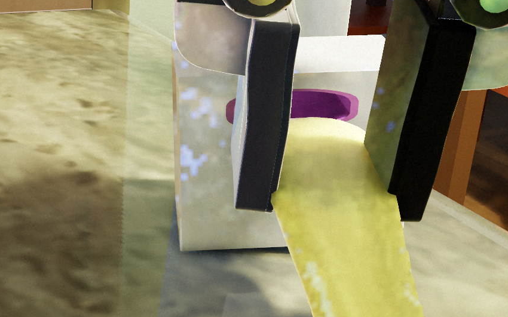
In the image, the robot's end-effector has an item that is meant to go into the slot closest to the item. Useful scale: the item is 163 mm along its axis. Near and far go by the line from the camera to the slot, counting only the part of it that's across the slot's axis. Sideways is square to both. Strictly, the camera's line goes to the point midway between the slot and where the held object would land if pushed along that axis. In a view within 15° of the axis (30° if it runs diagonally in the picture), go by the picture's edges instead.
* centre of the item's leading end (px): (306, 121)
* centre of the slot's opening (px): (292, 109)
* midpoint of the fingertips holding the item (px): (323, 181)
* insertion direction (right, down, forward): [-0.06, -0.36, 0.93]
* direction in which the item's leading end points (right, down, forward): [-0.01, -0.34, 0.94]
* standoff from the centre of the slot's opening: 17.2 mm
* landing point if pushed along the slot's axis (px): (292, 95)

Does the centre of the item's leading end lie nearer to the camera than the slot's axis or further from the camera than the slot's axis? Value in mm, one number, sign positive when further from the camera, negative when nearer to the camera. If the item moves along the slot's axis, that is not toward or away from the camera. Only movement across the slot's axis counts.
-3.1

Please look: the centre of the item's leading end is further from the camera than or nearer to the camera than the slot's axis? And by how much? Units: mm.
3.1 mm nearer

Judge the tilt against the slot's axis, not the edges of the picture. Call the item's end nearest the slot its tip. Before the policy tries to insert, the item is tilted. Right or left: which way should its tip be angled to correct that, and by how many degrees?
Left, 2 degrees

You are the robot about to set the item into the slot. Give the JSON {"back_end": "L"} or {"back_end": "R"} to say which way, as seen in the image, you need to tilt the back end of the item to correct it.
{"back_end": "R"}

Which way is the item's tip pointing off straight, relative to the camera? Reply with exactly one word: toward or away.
away

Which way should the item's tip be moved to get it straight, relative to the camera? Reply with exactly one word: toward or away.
toward
